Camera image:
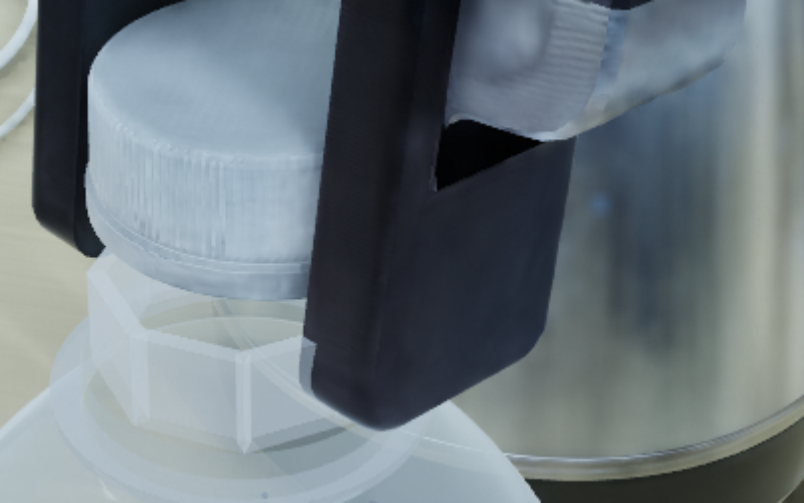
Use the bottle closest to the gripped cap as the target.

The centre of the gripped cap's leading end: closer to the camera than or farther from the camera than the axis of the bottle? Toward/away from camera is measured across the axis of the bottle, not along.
Farther

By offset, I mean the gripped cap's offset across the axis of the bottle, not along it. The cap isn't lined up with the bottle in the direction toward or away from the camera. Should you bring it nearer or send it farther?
Nearer

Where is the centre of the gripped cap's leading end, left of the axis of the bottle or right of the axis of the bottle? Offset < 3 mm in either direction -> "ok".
ok

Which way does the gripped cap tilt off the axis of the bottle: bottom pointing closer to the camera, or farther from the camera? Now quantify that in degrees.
0°
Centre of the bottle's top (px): (237, 269)
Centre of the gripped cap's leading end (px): (265, 197)
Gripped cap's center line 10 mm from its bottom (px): (264, 88)
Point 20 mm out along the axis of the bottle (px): (235, 41)
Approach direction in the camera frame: [0.06, 0.86, 0.51]
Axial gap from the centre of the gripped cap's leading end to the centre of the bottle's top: 0.20 cm
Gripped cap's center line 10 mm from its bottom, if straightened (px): (265, 88)
